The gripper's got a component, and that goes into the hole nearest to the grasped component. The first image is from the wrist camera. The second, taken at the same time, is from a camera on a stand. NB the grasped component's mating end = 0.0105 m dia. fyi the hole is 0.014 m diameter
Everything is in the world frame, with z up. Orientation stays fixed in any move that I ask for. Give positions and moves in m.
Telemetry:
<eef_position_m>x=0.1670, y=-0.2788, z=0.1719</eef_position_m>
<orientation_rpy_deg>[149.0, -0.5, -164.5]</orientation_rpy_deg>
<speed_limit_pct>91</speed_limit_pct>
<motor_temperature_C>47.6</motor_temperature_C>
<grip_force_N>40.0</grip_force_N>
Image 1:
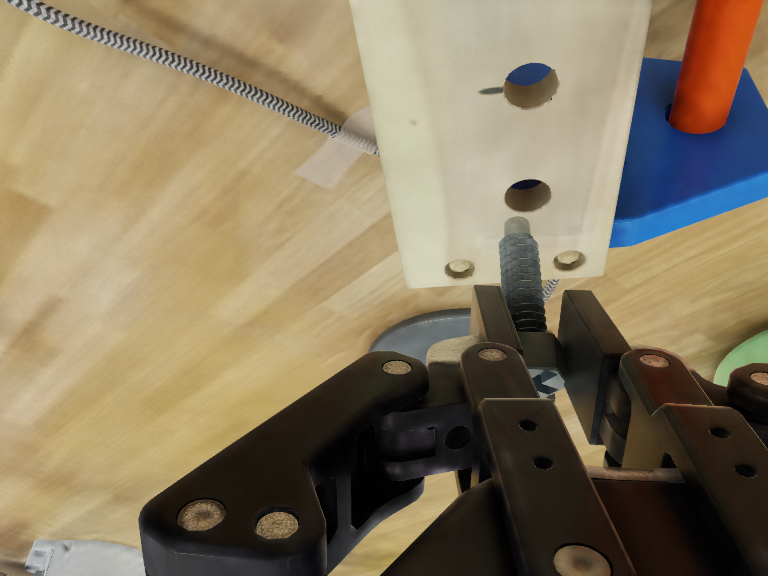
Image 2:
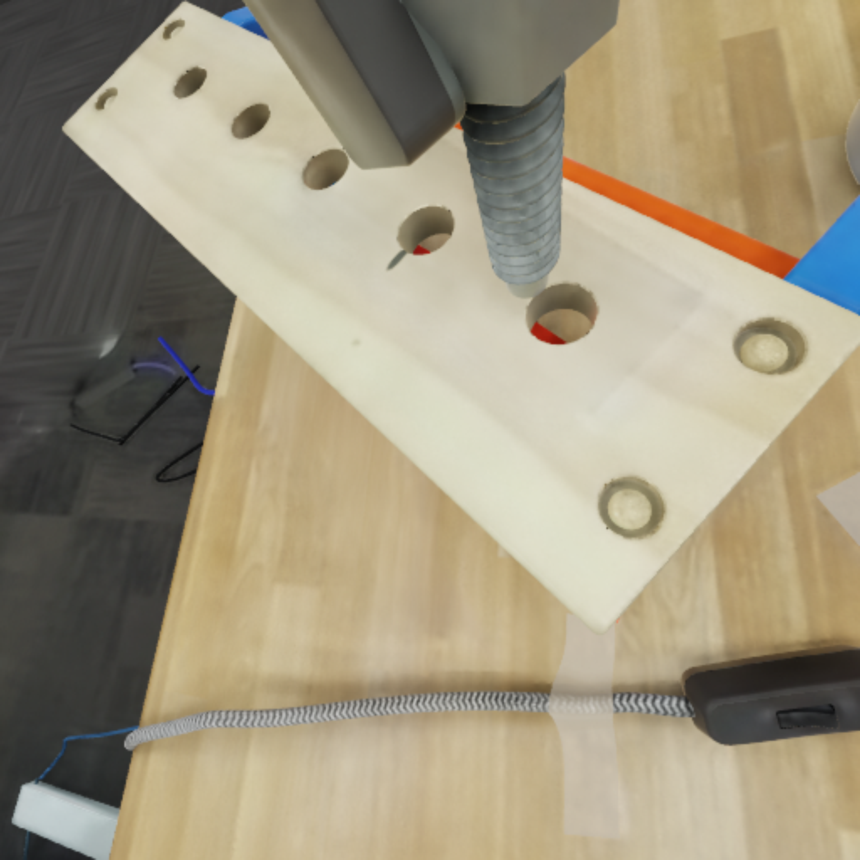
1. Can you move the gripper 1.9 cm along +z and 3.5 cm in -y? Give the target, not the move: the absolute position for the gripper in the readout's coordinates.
x=0.1670, y=-0.3138, z=0.1909
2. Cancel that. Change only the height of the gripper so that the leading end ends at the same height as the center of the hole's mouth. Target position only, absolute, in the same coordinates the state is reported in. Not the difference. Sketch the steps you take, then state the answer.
Now at x=0.1670, y=-0.2788, z=0.1719
Move by x=0.0000, y=0.0000, z=-0.0139
x: 0.1670 + 0.0000 = 0.1670
y: -0.2788 + 0.0000 = -0.2788
z: 0.1719 - 0.0139 = 0.1580
=> x=0.1670, y=-0.2788, z=0.1580
